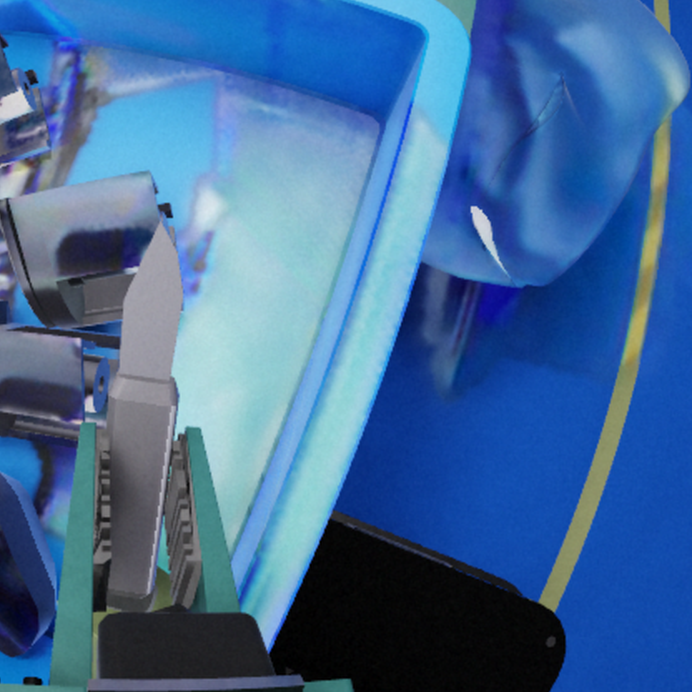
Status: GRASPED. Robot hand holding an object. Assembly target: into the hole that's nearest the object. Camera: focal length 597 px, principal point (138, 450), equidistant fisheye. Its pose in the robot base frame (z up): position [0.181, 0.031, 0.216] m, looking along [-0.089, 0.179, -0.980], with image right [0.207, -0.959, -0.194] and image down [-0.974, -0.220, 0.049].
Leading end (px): (125, 587)
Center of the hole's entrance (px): (120, 591)
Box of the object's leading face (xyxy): [101, 575, 149, 600]
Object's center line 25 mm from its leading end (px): (131, 530)
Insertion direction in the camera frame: [-0.08, 0.81, 0.58]
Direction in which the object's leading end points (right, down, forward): [-0.08, 0.84, 0.54]
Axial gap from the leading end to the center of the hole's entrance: 3.1 mm
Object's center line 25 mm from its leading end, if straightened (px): (131, 532)
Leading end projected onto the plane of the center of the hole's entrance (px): (125, 593)

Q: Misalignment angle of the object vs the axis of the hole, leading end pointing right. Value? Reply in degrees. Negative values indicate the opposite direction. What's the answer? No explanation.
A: 0

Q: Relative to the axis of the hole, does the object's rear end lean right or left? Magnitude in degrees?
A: 0 degrees

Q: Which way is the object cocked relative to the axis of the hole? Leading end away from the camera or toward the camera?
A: Toward

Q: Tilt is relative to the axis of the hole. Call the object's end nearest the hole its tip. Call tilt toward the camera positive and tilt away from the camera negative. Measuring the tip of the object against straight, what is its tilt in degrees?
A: +3°

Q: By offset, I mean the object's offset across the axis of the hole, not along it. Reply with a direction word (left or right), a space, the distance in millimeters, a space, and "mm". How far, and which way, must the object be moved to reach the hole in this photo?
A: left 1.7 mm

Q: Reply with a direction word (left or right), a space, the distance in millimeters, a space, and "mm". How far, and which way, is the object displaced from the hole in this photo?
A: right 1.7 mm

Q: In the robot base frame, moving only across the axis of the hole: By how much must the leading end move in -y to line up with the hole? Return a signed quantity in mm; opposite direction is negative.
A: -1.8

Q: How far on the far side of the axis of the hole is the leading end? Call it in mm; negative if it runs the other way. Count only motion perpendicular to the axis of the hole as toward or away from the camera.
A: -0.7

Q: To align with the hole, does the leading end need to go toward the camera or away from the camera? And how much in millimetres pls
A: Away, 0.7 mm

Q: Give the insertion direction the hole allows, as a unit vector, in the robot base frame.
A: [-0.86, 0.00, -0.51]

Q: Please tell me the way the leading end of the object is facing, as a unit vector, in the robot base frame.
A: [-0.88, -0.01, -0.48]

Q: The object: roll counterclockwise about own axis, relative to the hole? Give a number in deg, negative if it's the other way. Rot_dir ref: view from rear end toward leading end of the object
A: 5

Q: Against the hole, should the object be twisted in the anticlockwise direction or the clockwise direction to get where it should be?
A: clockwise
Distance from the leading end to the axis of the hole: 1.8 mm
